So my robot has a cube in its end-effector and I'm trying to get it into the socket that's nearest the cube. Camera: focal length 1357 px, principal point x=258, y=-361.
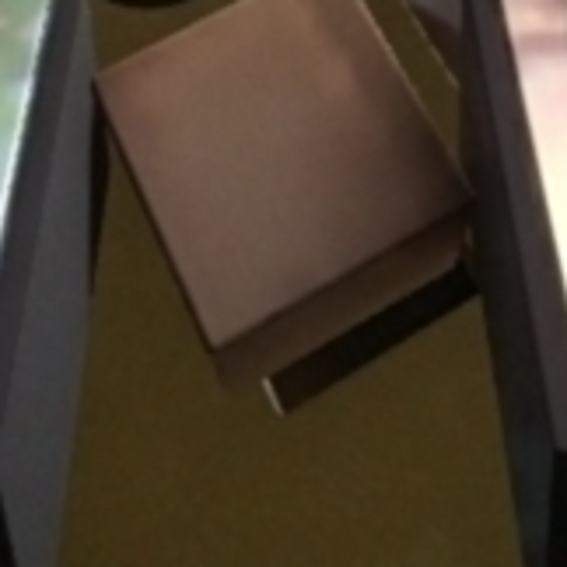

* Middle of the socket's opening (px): x=327, y=235
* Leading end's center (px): x=284, y=210
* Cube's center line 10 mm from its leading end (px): x=280, y=175
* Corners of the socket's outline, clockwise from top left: x=172, y=189, x=369, y=75, x=492, y=285, x=280, y=418
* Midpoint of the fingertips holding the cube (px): x=278, y=36

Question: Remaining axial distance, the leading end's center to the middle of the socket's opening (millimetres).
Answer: Unclear when looking along the axis: roughly 16 to 31 mm. A side view would help.
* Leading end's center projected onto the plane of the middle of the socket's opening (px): x=306, y=266

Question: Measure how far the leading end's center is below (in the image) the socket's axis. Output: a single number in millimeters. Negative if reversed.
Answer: 2.6

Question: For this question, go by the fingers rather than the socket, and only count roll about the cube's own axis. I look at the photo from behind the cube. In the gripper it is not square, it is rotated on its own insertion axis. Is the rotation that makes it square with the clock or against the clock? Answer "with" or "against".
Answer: with

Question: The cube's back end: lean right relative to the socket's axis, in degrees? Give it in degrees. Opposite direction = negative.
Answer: 4

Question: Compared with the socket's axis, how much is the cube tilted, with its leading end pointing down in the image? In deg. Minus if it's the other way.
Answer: 0
